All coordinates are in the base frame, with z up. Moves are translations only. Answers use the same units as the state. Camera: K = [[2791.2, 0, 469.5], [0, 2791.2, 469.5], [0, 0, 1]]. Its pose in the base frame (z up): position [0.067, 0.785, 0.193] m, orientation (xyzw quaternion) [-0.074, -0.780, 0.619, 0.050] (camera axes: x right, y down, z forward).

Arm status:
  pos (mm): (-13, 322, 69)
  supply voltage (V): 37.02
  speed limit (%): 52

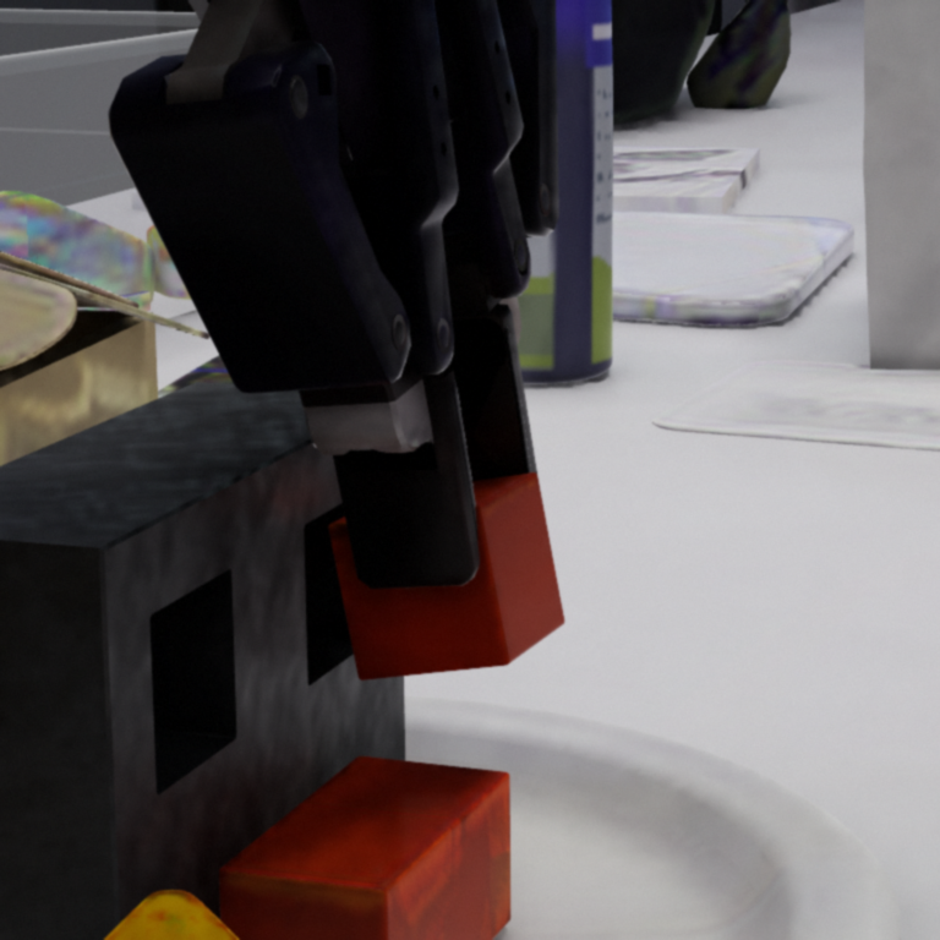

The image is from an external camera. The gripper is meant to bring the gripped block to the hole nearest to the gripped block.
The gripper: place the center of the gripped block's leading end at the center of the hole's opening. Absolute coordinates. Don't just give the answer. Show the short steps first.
Now at (-13, 322, 69)
Move by (6, -6, -1)
x: -13 + 6 = -7
y: 322 - 6 = 316
z: 69 - 1 = 68
So: (-7, 316, 68)
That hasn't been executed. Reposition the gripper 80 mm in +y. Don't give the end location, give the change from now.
(0, 80, 0)
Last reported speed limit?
52%
